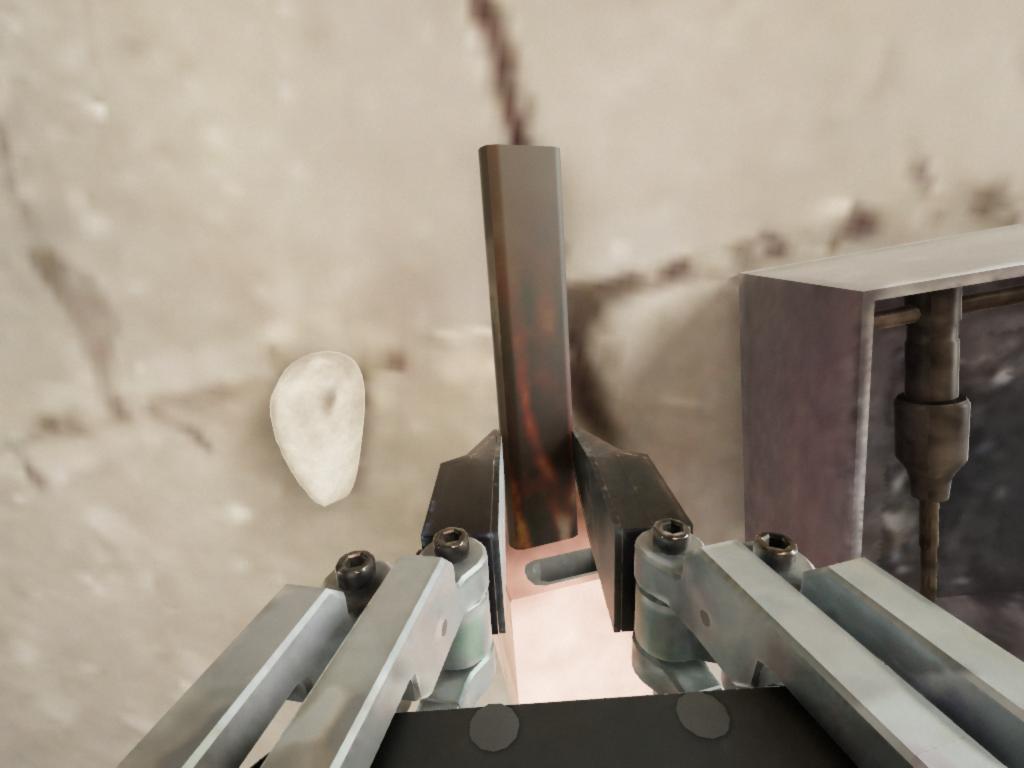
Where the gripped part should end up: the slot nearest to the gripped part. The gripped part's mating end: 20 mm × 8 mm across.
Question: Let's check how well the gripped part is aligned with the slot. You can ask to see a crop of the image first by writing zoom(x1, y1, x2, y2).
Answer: zoom(340, 310, 680, 650)
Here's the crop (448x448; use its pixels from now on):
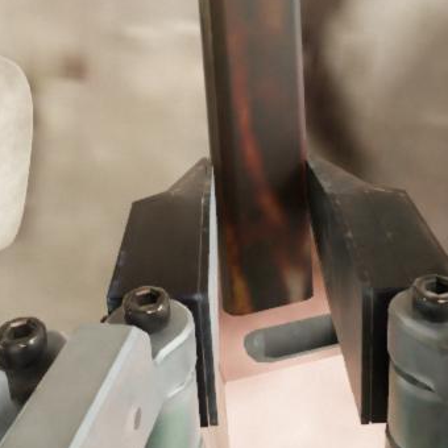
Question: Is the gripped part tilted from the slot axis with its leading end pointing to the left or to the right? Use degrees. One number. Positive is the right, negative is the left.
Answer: 0
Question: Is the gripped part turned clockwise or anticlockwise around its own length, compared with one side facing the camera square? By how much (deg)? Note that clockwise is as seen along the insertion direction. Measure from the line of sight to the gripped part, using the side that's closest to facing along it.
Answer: Anticlockwise, 21°
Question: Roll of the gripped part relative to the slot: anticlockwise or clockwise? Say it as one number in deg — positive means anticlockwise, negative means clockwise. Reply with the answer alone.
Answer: 6
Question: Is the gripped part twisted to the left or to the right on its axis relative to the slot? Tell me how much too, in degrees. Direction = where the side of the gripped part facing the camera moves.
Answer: Right, 6°
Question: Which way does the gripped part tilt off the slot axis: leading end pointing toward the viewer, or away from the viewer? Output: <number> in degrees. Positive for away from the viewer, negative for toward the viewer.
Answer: -5
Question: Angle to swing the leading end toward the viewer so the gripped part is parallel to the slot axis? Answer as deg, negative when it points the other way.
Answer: -5
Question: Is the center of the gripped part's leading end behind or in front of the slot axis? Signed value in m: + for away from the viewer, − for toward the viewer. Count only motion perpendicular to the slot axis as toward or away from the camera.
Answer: 0.0063
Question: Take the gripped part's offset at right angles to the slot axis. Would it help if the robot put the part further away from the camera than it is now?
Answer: No
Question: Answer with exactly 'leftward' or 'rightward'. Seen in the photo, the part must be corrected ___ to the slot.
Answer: rightward
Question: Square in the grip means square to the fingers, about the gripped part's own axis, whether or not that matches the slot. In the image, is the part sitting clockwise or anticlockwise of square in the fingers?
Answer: anticlockwise
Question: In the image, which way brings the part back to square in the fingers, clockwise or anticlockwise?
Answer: clockwise
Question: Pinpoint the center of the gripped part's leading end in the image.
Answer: x=267, y=299
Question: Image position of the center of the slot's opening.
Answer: x=305, y=336
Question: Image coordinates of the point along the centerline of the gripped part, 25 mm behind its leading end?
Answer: x=260, y=186
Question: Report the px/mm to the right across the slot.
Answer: 5.0
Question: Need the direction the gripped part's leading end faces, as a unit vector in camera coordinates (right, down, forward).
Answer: [0.07, 0.98, 0.20]
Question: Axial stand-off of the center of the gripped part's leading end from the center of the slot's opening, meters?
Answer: 0.0045 m
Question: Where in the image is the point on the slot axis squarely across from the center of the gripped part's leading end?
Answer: x=304, y=317
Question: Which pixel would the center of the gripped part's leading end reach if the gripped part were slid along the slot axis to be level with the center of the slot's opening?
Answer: x=268, y=317
